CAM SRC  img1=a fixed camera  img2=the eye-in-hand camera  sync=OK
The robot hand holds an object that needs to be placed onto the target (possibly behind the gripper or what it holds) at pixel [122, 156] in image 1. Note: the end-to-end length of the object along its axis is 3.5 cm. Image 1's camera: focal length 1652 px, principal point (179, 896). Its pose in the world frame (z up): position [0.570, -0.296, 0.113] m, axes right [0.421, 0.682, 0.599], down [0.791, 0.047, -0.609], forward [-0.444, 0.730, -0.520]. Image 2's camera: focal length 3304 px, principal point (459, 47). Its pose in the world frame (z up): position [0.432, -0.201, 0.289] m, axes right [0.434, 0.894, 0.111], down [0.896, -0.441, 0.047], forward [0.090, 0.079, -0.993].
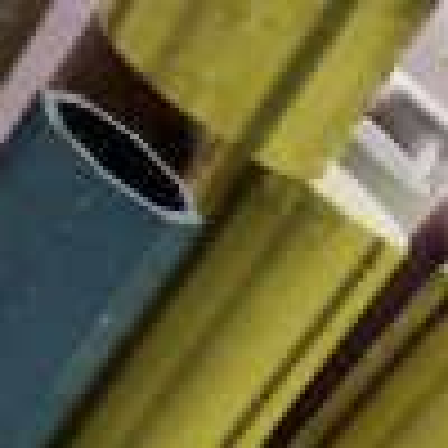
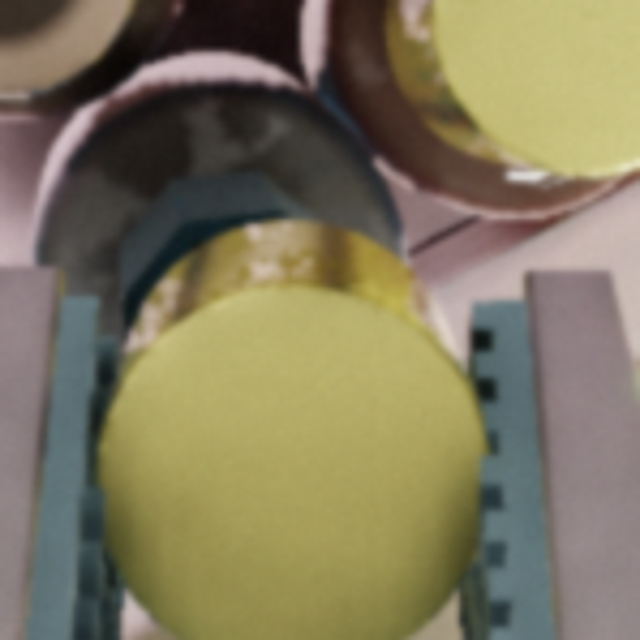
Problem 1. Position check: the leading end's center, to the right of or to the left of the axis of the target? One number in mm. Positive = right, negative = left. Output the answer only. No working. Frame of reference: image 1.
2.9
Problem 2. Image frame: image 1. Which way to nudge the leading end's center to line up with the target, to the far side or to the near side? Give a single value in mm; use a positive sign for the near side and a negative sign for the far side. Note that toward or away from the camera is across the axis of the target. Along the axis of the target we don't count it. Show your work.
Leading end at (211, 96), target at (122, 156)
Gap along the axis ≈ 8.2 mm
Pushed straight on, it lands at (148, 185)
Its miss has a component of 5.2 px to the near side
Scale that way ≈ 3.24 px/mm
Offset = 5.2 / 3.24 = 1.6 mm
=> -1.6
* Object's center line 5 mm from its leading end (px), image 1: (248, 37)
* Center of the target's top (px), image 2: (244, 334)
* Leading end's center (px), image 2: (290, 388)
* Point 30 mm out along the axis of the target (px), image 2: (270, 406)
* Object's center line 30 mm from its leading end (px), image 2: (293, 465)
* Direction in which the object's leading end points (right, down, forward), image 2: [-0.06, -0.03, 1.00]
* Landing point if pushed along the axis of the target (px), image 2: (282, 369)
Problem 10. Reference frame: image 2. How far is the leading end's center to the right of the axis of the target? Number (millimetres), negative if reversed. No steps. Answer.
2.4
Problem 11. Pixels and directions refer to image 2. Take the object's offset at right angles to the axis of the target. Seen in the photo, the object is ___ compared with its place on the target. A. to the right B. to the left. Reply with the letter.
A
